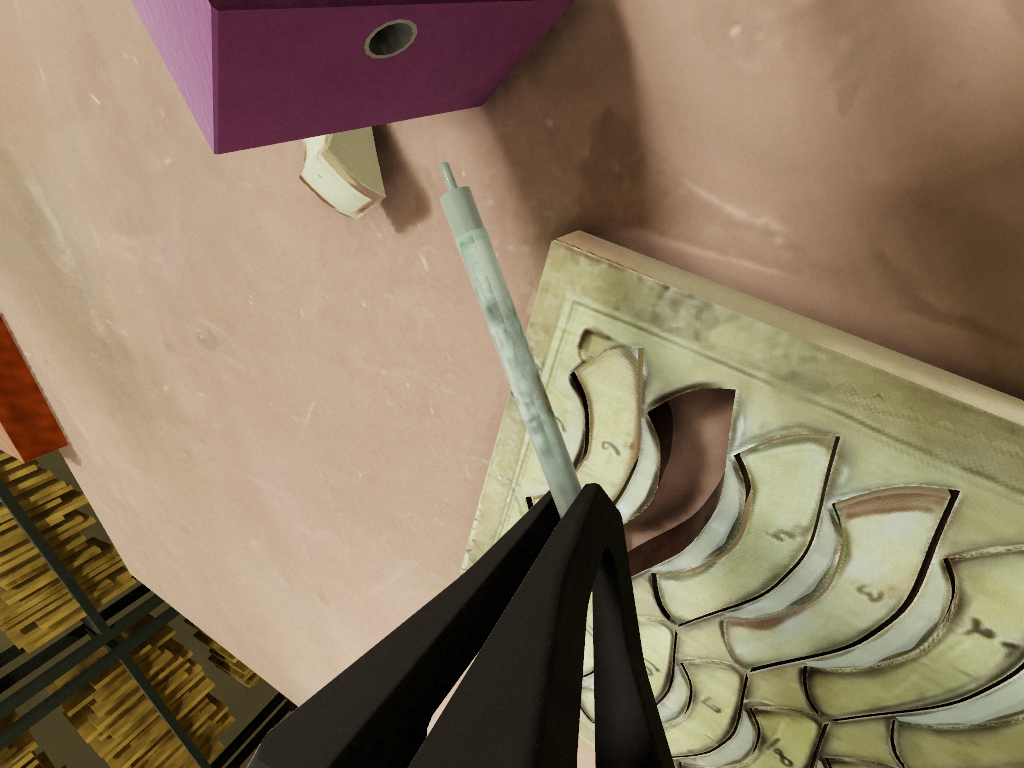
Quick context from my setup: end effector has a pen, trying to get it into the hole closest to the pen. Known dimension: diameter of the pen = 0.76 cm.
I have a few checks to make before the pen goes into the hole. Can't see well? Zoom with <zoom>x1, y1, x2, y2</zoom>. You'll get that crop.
<zoom>210, 0, 620, 410</zoom>
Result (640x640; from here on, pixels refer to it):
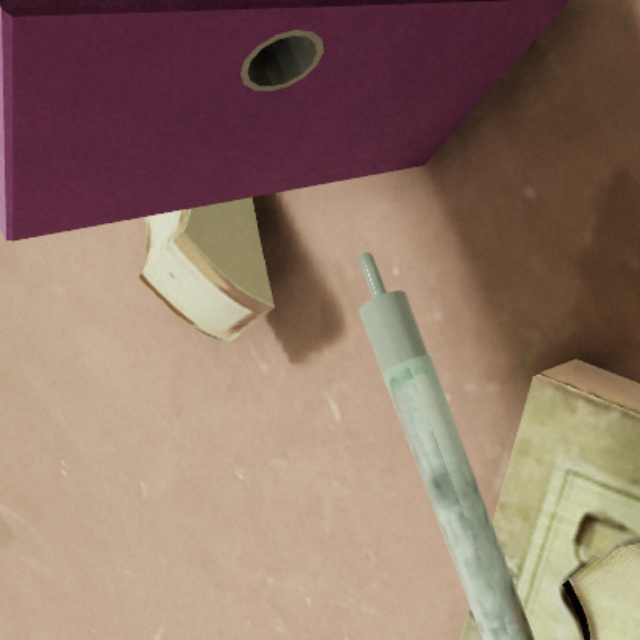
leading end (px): (364, 252)
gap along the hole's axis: 25.3 mm
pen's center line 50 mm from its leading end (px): (487, 582)
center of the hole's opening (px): (282, 62)
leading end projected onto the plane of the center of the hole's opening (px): (281, 63)
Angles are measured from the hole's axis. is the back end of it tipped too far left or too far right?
left
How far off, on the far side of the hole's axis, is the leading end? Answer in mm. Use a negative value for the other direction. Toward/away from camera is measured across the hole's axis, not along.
+0.1
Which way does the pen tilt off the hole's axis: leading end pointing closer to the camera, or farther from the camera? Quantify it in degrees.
farther, 5°
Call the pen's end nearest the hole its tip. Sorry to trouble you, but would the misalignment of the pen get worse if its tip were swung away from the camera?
Yes
